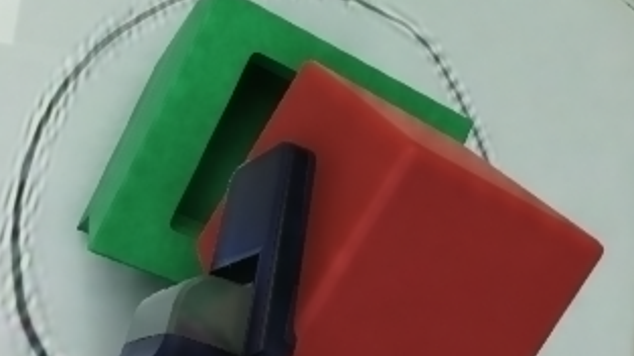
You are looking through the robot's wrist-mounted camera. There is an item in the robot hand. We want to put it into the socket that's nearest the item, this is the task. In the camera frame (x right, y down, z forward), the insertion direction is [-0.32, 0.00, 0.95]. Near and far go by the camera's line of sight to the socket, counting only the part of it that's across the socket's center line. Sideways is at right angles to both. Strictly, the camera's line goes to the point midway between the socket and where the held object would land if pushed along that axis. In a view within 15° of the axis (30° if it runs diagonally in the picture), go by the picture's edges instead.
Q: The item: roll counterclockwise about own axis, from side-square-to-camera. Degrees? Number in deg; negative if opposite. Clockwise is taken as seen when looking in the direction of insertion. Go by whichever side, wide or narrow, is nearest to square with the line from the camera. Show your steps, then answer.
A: Across its leading end, its midline runs from (280, 276) to (388, 102)
Square to the camera, that would run from (251, 257) to (413, 125)
So it's rolled about 23° counterclockwise
Answer: 23
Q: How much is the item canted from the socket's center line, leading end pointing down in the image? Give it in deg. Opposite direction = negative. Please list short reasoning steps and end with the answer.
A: Leading end at (333, 190)
50 mm back along its center line: (441, 326)
If it were straight, that would be at (444, 249)
The difference has a component of 70.1 px down in the image
At about 6.12 px/mm, that's 70.1 / 6.12 = 11.5 mm
Its tail end leans asin(11.5 / 50) = 13° that way, so its leading end points up in the image
Answer: -13
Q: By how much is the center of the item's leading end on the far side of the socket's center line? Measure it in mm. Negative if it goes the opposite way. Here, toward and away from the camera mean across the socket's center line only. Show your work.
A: Leading end at (333, 190), socket at (294, 174)
Gap along the axis ≈ 25.4 mm
Pushed straight in, it lands at (301, 173)
Its miss has a component of 5.4 px away from the camera
Scale that way ≈ 3.36 px/mm
Offset = 5.4 / 3.36 = 1.6 mm
Answer: 1.6
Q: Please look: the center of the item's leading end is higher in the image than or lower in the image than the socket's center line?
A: Higher
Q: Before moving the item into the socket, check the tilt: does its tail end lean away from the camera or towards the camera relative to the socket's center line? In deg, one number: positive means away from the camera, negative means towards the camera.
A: 9
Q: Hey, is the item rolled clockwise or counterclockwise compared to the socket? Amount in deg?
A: Clockwise, 1°
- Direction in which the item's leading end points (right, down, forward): [-0.32, -0.27, 0.91]
